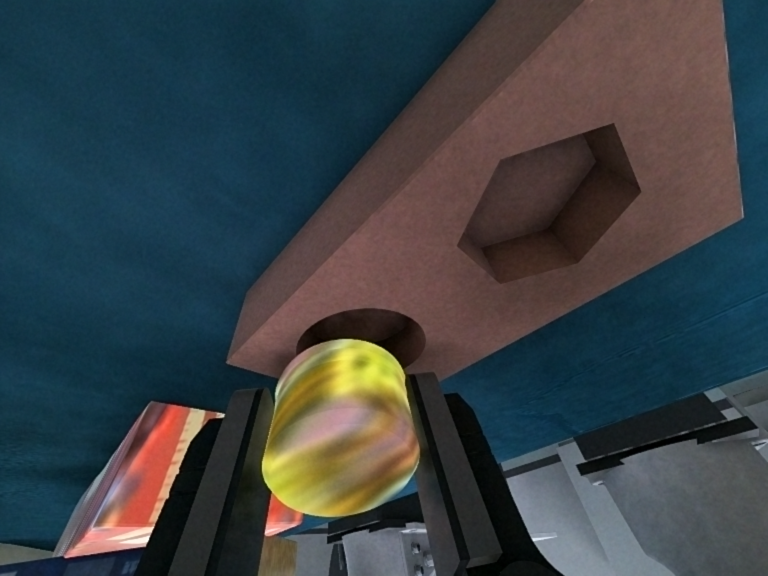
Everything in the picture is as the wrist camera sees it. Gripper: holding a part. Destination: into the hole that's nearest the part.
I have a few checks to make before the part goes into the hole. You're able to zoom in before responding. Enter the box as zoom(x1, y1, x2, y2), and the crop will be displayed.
zoom(220, 250, 500, 530)
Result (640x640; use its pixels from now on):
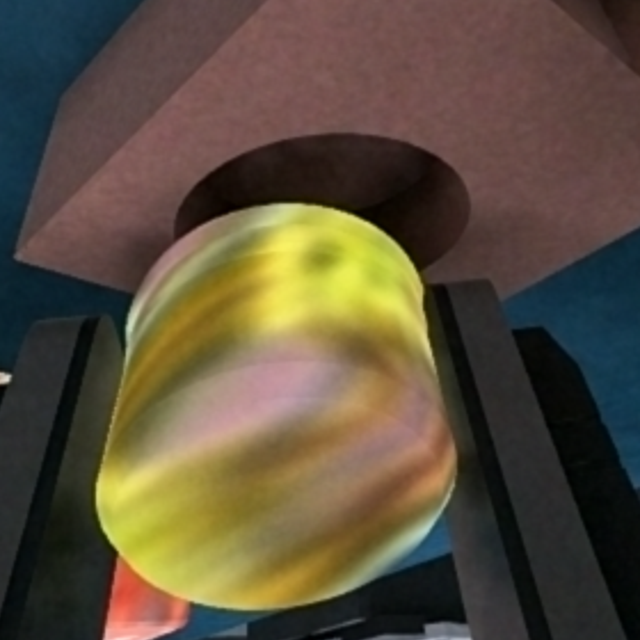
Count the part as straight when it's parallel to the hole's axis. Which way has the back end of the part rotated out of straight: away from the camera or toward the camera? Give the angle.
Toward the camera, 20.4°
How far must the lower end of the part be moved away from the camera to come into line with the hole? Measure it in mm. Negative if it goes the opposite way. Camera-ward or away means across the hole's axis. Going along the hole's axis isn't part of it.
-5
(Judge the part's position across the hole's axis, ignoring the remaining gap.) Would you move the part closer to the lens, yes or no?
Yes
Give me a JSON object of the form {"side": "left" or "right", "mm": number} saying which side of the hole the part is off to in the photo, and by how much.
{"side": "left", "mm": 6}
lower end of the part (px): (279, 321)
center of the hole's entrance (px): (324, 229)
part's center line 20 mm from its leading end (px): (279, 475)
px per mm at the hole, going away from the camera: 4.5
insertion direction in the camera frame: [-0.11, -0.71, 0.70]
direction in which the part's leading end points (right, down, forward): [-0.13, -0.41, 0.90]
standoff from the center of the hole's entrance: 9 mm
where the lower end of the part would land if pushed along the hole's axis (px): (278, 256)
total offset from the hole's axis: 8 mm
